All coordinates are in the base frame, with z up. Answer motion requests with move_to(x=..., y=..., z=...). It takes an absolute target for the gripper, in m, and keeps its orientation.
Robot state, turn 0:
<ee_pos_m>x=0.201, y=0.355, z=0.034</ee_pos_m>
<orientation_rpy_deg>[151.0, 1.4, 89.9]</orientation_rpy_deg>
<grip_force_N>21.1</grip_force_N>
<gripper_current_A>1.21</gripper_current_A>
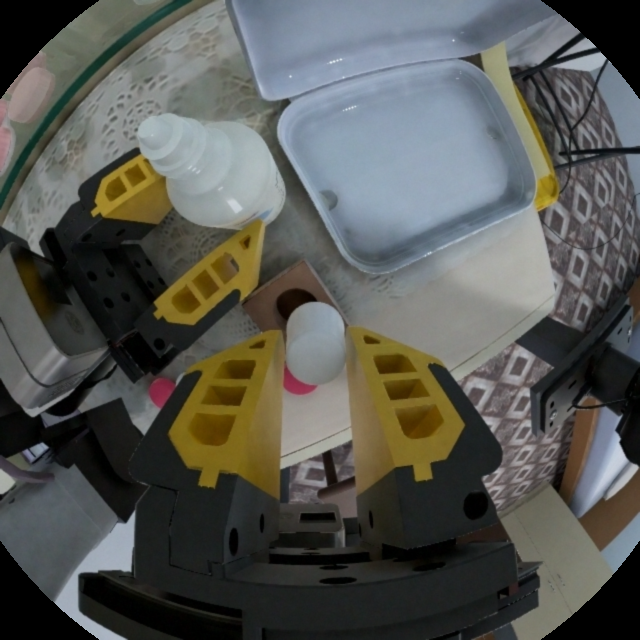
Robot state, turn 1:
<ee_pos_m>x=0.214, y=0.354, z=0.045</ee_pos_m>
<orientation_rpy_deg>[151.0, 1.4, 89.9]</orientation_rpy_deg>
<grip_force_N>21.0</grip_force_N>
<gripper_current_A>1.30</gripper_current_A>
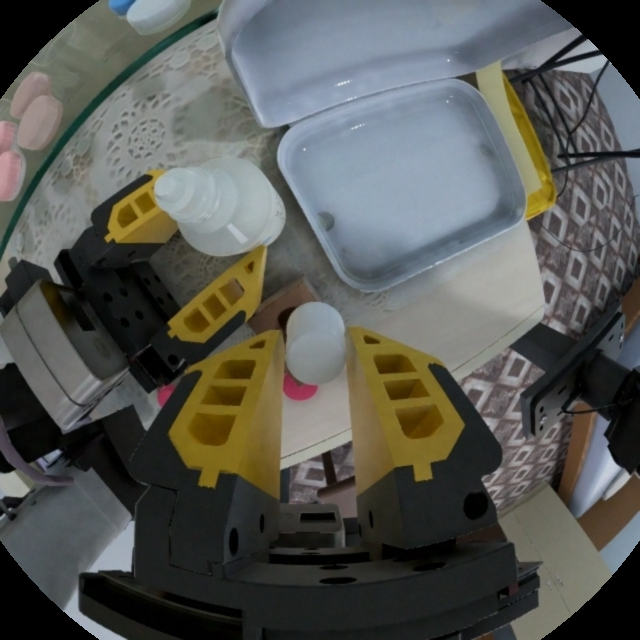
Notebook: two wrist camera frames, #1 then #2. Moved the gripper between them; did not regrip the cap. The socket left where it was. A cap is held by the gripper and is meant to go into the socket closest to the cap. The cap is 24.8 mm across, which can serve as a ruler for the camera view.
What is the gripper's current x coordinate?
0.214 m
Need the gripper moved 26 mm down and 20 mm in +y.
move_to(x=0.214, y=0.374, z=0.019)
